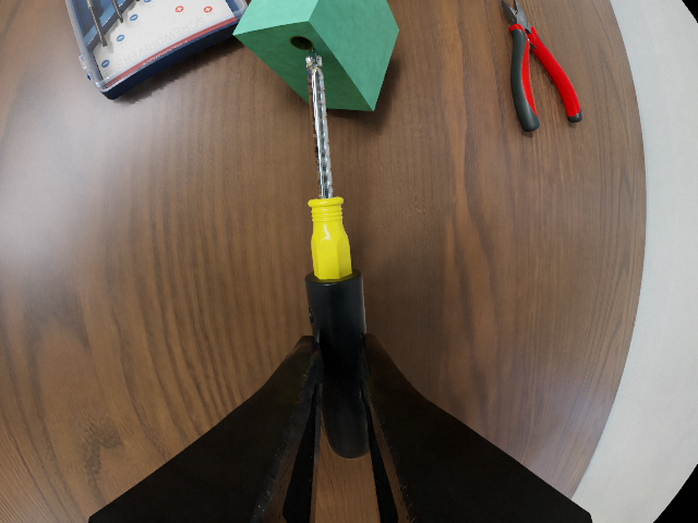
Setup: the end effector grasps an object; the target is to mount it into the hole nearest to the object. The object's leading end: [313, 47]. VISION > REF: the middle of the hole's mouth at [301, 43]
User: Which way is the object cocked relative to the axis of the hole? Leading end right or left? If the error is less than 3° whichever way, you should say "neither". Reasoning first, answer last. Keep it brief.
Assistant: Leading end at [313, 47]
50 mm back along its center line: [326, 207]
If it were straight, that would be at [257, 200]
The difference has a component of 70.2 px right
At about 3.5 px/mm, that's 70.2 / 3.5 = 20.1 mm
Its rear end leans asin(20.1 / 50) = 24° that way, so its leading end points left
Answer: left
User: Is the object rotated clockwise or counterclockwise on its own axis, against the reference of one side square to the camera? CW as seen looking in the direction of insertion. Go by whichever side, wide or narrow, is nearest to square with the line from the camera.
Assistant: counterclockwise
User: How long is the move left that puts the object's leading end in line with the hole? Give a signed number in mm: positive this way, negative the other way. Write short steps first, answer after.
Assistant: Leading end at [313, 47], hole at [301, 43]
Gap along the axis ≈ 0.6 mm
Pushed straight in, it lands at [313, 46]
Its miss has a component of 12.2 px right
Scale that way ≈ 3.24 px/mm
Offset = 12.2 / 3.24 = 3.8 mm
Answer: 3.8
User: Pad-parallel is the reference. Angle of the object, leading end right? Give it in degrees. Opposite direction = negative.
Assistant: -3
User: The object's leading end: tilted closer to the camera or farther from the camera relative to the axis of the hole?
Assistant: closer
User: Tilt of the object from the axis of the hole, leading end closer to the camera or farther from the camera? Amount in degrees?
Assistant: 5° closer
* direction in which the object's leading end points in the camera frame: [-0.09, -0.97, -0.24]
